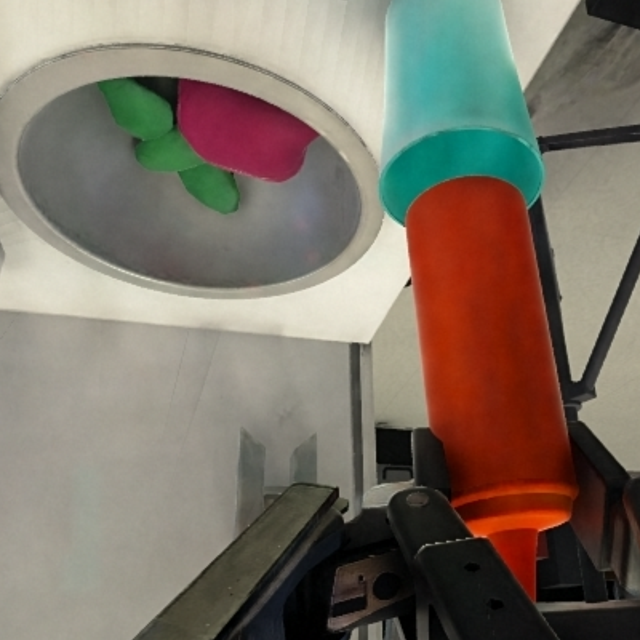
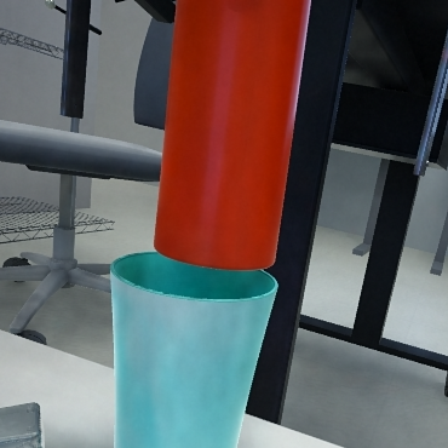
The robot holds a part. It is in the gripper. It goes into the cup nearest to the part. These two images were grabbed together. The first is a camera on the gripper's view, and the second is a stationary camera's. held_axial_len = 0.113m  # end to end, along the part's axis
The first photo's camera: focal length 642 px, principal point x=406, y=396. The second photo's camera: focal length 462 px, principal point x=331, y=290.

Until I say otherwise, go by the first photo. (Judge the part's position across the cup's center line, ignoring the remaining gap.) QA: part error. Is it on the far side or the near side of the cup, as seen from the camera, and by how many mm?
Far side, 4 mm
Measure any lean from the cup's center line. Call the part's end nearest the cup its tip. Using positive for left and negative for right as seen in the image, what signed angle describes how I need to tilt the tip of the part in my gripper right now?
-2°
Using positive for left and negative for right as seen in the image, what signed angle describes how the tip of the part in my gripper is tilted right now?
2°
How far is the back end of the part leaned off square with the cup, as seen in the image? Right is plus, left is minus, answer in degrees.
2°
